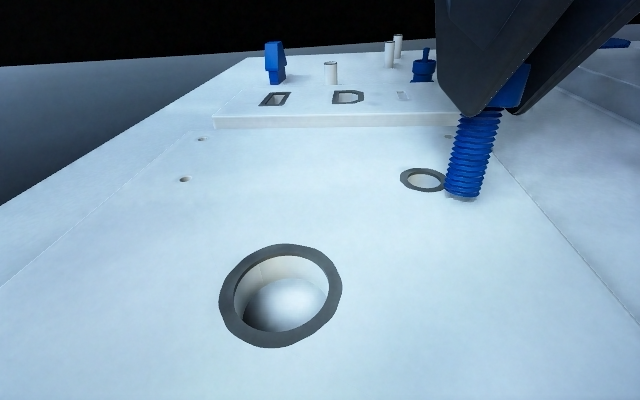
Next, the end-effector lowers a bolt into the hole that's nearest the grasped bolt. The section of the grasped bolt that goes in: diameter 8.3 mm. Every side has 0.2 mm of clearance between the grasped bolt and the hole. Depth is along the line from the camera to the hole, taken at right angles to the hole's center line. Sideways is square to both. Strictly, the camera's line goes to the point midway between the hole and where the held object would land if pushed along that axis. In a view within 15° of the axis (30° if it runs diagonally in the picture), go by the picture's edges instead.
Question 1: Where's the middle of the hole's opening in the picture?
(423, 179)
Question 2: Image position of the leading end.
(460, 190)
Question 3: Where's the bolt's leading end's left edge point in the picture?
(442, 186)
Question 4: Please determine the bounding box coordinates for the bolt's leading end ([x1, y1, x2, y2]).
[442, 184, 479, 197]
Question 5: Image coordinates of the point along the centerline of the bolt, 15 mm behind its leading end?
(477, 128)
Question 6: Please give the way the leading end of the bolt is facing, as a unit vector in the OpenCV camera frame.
[-0.04, 0.91, 0.41]
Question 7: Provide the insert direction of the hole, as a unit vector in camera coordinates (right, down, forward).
[0.05, 0.81, 0.58]
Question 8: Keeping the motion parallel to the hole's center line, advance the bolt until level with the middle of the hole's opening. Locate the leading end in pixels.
(459, 196)
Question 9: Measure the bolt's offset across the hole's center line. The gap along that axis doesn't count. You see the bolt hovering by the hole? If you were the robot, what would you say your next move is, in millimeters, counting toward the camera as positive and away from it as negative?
-5.2 mm
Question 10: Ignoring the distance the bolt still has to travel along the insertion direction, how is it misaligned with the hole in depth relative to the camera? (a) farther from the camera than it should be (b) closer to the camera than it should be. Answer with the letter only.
b
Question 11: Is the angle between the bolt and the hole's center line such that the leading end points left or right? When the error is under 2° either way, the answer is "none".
none
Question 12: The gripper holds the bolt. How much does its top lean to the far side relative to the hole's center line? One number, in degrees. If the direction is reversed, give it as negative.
12.2
